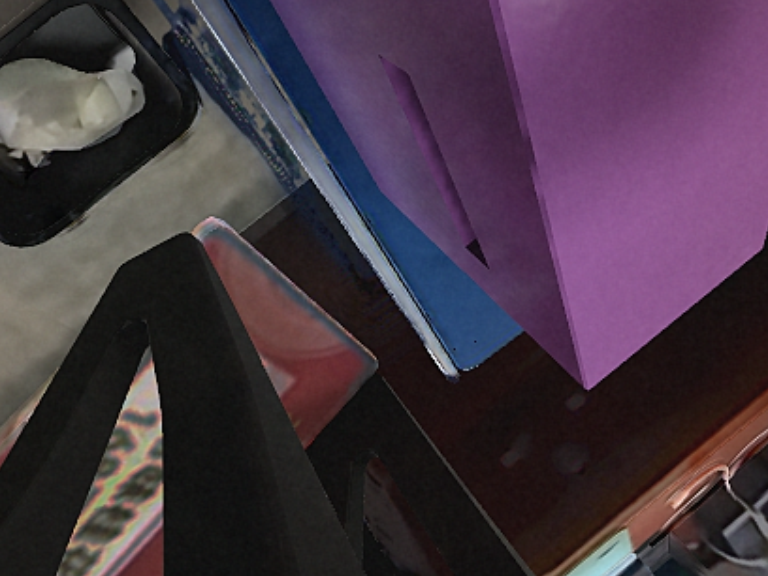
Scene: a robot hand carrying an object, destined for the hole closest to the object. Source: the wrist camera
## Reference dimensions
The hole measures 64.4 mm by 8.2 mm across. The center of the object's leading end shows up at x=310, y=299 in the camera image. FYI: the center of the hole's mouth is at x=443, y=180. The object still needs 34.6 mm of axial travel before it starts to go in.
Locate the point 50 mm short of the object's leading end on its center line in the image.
x=121, y=500
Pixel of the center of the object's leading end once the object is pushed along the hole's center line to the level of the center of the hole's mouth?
x=452, y=185
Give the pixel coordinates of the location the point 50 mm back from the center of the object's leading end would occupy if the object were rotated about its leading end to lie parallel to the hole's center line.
x=102, y=466
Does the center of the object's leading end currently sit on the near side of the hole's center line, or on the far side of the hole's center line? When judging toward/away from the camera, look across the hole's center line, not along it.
near side
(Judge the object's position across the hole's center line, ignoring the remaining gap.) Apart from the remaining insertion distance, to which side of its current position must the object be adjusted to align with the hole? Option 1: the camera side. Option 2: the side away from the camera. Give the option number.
2
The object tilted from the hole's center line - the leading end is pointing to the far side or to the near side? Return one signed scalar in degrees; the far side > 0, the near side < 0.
2
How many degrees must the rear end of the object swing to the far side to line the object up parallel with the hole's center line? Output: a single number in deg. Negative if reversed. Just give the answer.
2
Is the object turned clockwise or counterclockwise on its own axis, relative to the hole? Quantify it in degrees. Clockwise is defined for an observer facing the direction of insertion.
counterclockwise, 6 degrees
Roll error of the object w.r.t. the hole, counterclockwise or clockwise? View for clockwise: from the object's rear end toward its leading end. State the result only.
counterclockwise
